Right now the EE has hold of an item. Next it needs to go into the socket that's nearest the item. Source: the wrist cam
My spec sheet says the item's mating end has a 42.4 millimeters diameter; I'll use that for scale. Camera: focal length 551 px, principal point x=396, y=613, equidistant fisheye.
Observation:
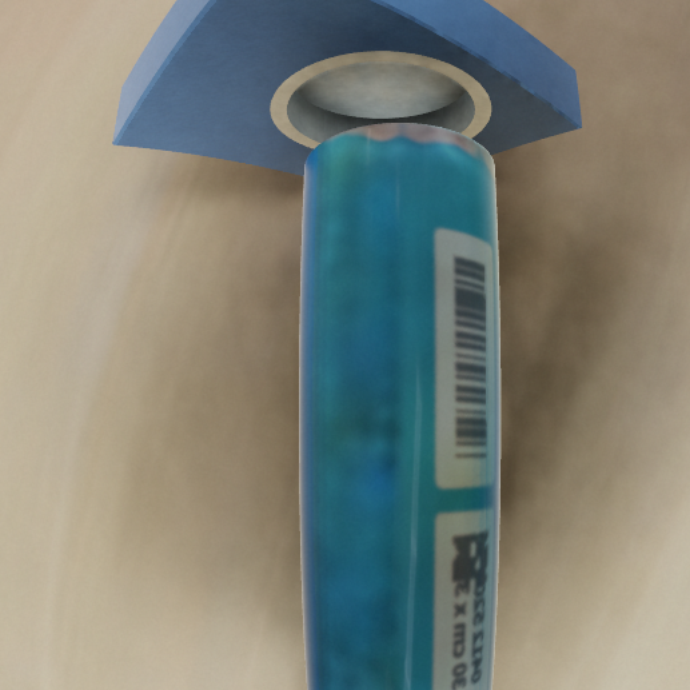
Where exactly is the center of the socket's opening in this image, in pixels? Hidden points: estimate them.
x=380, y=112
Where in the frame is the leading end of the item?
x=399, y=164
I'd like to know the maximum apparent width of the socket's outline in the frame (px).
188
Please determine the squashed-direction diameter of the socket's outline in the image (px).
91
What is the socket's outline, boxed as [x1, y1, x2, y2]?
[286, 61, 474, 152]
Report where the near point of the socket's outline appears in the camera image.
x=379, y=61
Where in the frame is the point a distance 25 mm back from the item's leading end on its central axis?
x=399, y=260
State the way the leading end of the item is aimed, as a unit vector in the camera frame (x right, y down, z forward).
[0.00, -0.94, -0.33]
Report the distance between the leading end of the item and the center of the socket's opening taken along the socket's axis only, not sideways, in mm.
19
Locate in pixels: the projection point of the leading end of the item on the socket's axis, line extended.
x=380, y=175
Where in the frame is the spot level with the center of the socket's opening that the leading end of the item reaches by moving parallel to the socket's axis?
x=399, y=100
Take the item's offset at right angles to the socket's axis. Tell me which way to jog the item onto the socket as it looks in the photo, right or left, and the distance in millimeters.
Left, 4 millimeters
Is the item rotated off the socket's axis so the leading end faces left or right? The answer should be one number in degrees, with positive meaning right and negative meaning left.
0
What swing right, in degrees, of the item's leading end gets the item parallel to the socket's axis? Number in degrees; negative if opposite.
0
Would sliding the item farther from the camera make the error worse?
No
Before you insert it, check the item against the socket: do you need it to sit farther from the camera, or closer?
Farther
